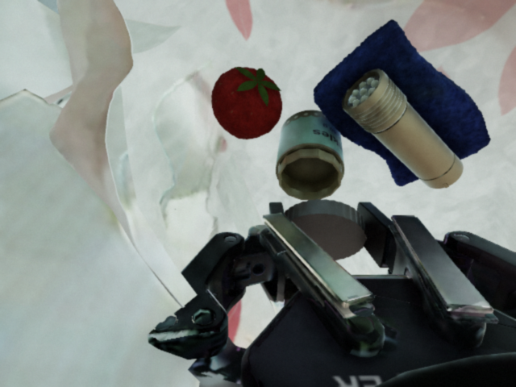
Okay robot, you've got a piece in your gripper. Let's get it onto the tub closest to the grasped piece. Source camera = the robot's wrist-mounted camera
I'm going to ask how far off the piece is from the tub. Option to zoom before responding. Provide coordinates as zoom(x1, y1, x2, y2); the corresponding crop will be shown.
zoom(240, 100, 410, 270)
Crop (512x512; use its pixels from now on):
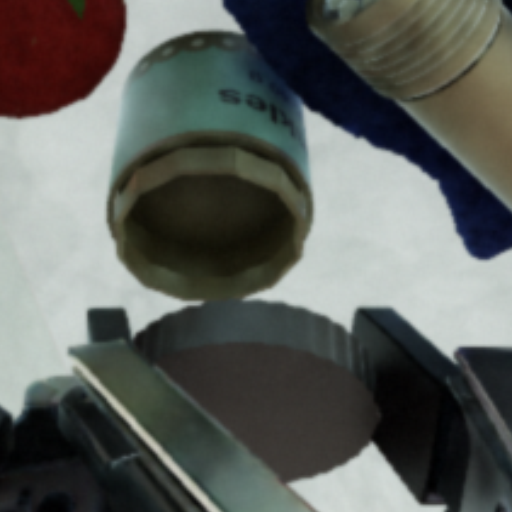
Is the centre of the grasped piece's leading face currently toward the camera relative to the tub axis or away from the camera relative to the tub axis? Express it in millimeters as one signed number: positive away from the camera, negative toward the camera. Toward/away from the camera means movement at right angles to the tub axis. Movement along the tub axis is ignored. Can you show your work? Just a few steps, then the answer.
Leading end at (242, 379), tub at (207, 241)
Gap along the axis ≈ 34.9 mm
Pushed straight on, it lands at (239, 252)
Its miss has a component of 11.0 px away from the camera
Scale that way ≈ 3.15 px/mm
Offset = 11.0 / 3.15 = 3.5 mm
So: 3.5
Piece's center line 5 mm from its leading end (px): (242, 400)
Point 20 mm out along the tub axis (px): (206, 310)
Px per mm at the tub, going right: 4.6
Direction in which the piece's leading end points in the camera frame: [0.14, -0.74, 0.66]
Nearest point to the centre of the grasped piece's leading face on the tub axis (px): (206, 368)
